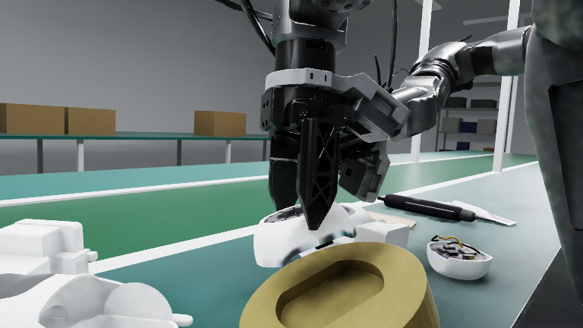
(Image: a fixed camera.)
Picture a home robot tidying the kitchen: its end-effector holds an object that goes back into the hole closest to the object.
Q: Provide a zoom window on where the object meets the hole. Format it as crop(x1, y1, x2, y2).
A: crop(240, 88, 480, 328)
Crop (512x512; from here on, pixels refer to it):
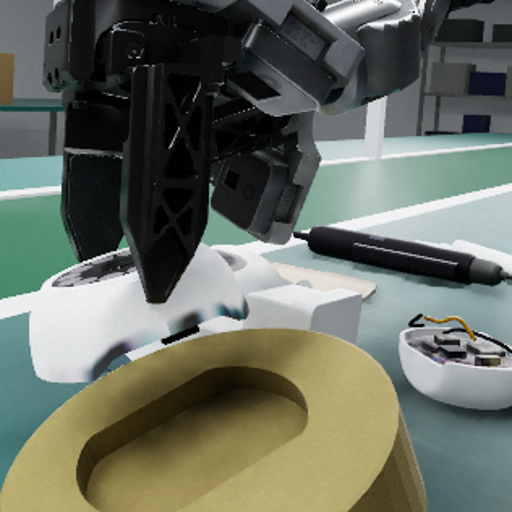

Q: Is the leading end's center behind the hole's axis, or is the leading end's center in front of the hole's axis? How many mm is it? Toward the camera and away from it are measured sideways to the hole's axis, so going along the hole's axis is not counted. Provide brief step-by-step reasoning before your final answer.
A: Leading end at [142, 338], hole at [189, 434]
Gap along the axis ≈ 27.1 mm
Pushed straight in, it lands at [165, 400]
Its miss has a component of 40.6 px away from the viewer
Scale that way ≈ 1.47 px/mm
Offset = 40.6 / 1.47 = 27.6 mm
=> behind, 27.6 mm

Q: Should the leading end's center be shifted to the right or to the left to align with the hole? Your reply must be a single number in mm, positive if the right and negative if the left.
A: 3.4

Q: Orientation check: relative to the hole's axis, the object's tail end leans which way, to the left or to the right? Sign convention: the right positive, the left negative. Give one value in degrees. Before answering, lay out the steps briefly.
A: Leading end at [142, 338]
20 mm back along its center line: [126, 286]
If it were straight, that would be at [123, 290]
The difference has a component of 4.1 px to the right
At about 2.73 px/mm, that's 4.1 / 2.73 = 1.5 mm
Its tail end leans asin(1.5 / 20) = 4° that way, so its leading end points to the left
=> 4

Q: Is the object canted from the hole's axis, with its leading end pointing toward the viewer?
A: yes

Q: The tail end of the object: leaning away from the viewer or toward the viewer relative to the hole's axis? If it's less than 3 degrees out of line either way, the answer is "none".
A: away

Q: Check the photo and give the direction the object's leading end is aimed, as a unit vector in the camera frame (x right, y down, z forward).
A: [0.28, 0.96, 0.05]

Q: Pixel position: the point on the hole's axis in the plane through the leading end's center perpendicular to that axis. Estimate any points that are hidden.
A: [163, 367]
